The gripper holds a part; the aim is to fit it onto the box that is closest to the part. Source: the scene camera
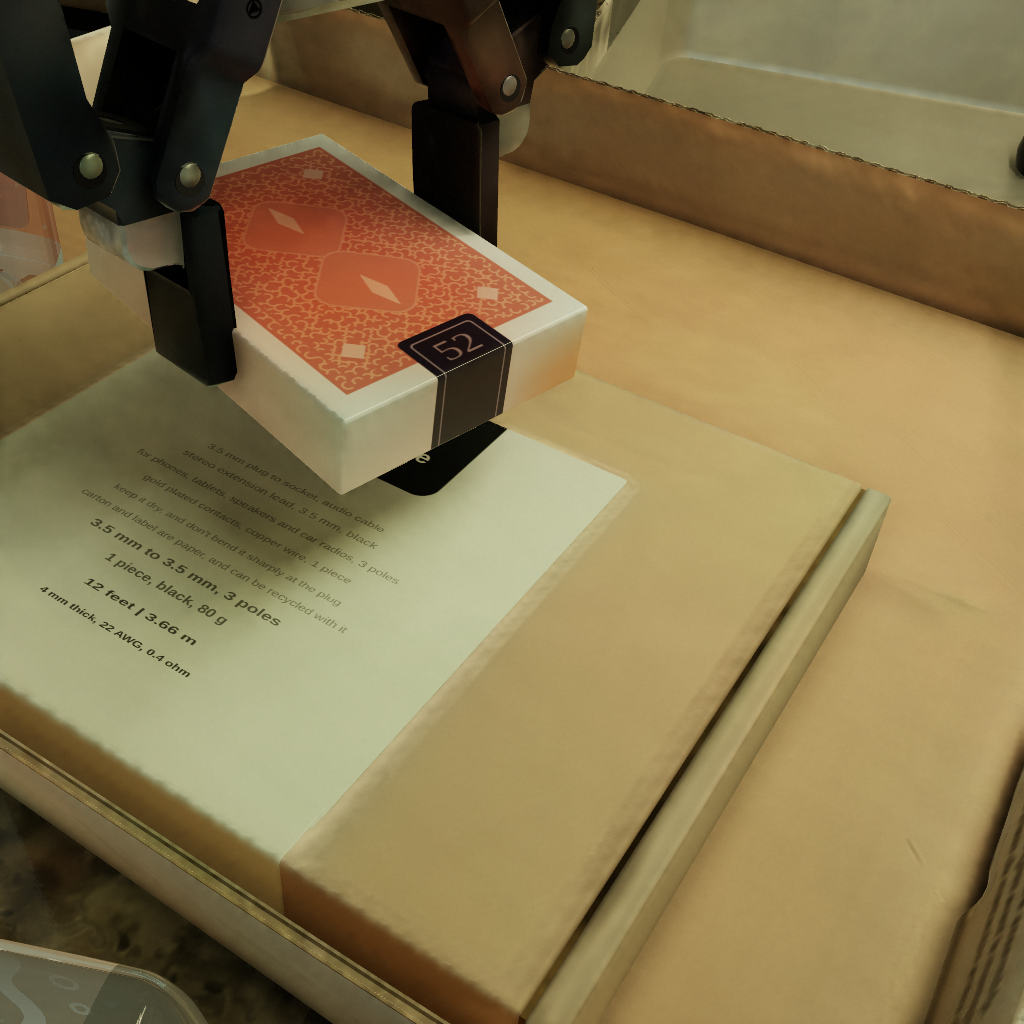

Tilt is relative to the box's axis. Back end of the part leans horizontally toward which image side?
Right
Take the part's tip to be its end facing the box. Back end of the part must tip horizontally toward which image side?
Left
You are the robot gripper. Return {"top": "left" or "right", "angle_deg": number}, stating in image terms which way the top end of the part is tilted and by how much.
{"top": "right", "angle_deg": 3}
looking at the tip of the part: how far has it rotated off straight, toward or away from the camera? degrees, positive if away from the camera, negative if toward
+3°
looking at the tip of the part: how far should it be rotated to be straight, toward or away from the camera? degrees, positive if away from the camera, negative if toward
-3°
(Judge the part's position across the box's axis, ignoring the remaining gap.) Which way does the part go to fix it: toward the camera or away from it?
Toward the camera, 15 mm.
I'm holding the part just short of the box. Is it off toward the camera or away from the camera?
It's off away from the camera.
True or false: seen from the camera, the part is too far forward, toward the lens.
False
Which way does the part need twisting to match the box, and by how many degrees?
Counterclockwise, 14°
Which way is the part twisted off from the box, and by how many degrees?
Clockwise, 14°
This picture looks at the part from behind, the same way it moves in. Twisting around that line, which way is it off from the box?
Clockwise.
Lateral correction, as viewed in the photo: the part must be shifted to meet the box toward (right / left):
Left
